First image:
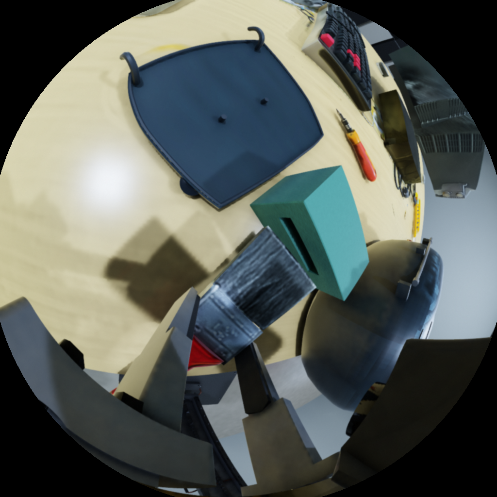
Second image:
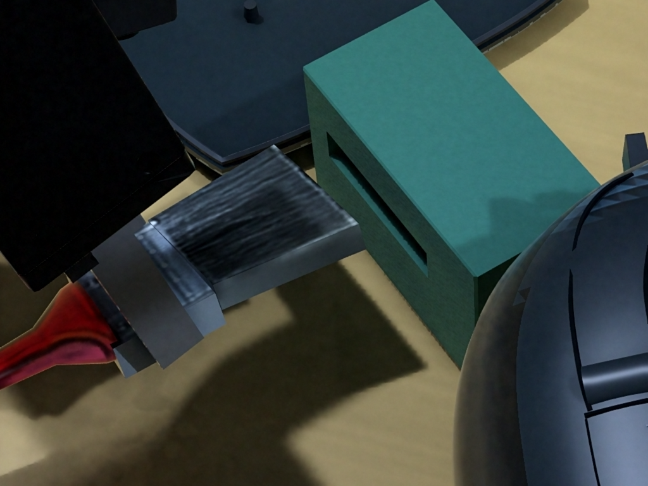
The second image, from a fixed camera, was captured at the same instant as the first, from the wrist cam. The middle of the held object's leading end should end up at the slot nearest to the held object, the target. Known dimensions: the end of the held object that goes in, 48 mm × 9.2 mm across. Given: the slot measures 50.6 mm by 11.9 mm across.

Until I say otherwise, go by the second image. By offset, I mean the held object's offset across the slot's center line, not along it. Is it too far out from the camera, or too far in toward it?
Too far in toward the camera, 3 mm.
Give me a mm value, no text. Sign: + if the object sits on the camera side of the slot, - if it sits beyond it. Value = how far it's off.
3
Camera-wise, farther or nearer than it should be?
Nearer
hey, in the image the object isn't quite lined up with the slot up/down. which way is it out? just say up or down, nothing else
up
